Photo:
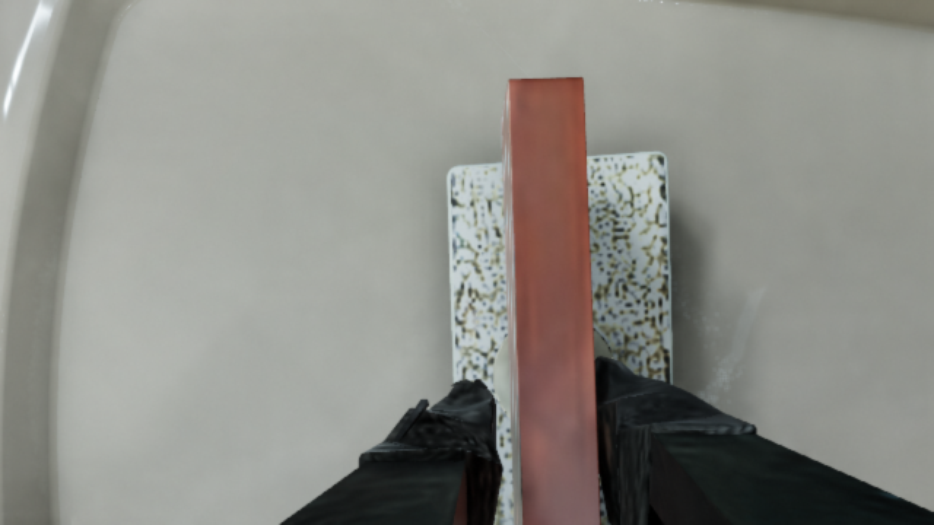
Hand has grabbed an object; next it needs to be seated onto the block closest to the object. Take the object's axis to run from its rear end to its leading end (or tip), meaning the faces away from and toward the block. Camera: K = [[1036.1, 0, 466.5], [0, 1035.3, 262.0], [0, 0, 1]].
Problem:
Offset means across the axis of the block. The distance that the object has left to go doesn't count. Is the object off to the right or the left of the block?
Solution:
It's off to the left.

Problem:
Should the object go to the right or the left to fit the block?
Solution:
It should go to the right.
